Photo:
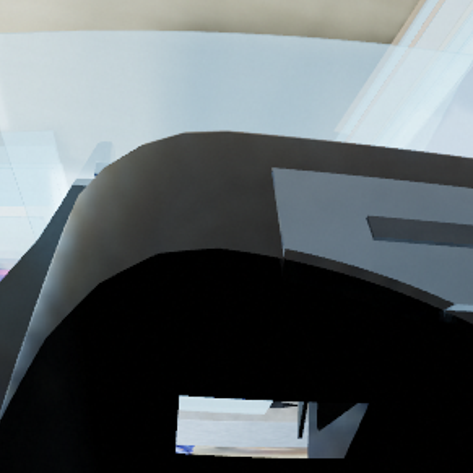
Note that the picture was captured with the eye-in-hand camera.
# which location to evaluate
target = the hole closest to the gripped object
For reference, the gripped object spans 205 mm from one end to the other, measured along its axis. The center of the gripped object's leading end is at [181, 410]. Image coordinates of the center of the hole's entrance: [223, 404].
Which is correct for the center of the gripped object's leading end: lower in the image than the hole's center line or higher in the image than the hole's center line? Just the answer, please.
Lower
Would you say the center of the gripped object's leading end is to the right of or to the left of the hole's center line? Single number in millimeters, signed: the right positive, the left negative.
-19.4
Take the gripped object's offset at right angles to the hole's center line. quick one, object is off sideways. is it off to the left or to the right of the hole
to the left
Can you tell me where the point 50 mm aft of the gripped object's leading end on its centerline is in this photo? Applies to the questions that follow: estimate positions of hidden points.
[185, 374]
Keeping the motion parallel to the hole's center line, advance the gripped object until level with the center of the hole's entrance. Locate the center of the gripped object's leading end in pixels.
[183, 425]
